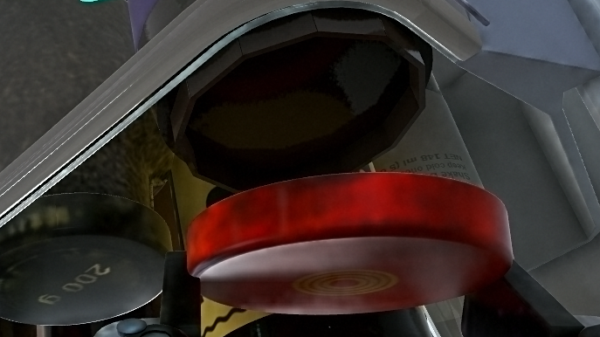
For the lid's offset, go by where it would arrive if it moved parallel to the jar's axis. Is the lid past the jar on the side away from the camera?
Yes
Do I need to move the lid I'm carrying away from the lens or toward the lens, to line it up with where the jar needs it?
I need to move it toward the lens.
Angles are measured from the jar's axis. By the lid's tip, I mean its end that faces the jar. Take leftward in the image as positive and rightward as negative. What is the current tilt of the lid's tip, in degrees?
-12°
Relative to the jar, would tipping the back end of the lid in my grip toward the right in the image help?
Yes
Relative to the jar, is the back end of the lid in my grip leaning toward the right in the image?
No
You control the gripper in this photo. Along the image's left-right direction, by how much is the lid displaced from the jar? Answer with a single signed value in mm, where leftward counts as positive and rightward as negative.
-1.2 mm
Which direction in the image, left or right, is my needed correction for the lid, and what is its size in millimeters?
Left, 1.2 mm
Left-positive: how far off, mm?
-1.2 mm
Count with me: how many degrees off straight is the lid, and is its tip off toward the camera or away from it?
8 degrees, toward the camera.
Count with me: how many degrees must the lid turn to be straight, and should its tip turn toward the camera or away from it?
8 degrees, away from the camera.
